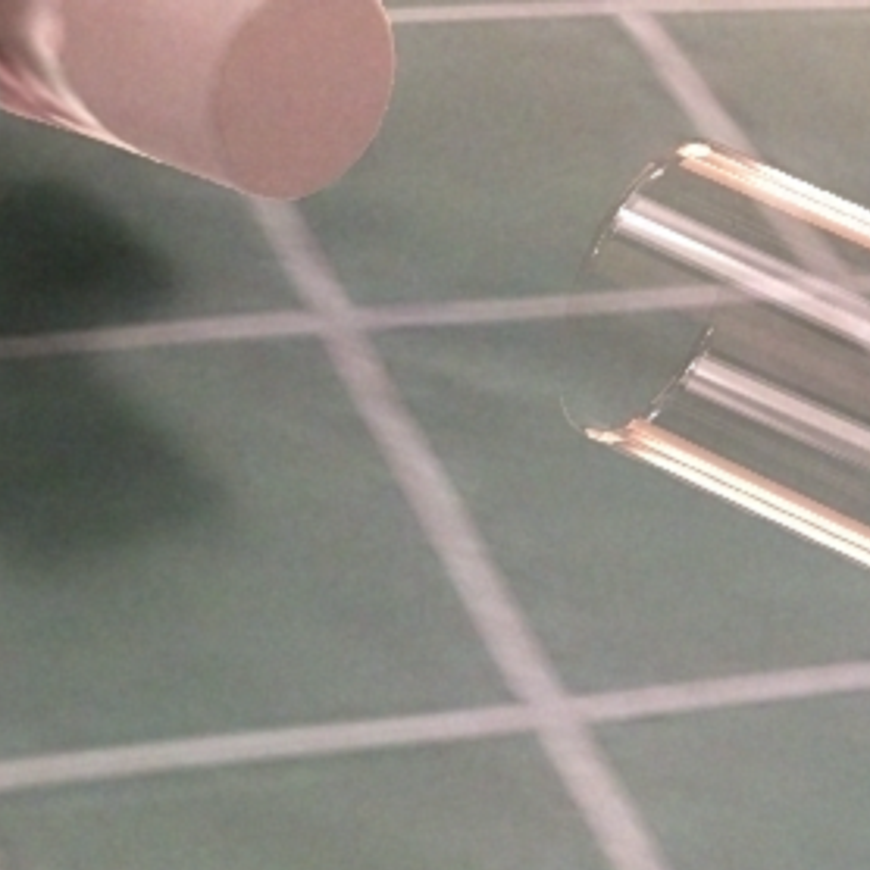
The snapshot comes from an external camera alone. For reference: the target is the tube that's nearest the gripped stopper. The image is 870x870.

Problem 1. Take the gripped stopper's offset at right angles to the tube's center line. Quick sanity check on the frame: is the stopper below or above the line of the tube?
Above

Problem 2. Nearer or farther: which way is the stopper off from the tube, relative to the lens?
Farther

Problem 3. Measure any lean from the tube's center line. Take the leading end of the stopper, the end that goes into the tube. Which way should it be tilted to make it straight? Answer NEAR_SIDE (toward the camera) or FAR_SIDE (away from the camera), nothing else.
FAR_SIDE

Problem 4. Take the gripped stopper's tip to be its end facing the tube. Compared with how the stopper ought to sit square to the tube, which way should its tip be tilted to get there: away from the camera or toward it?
Away from the camera
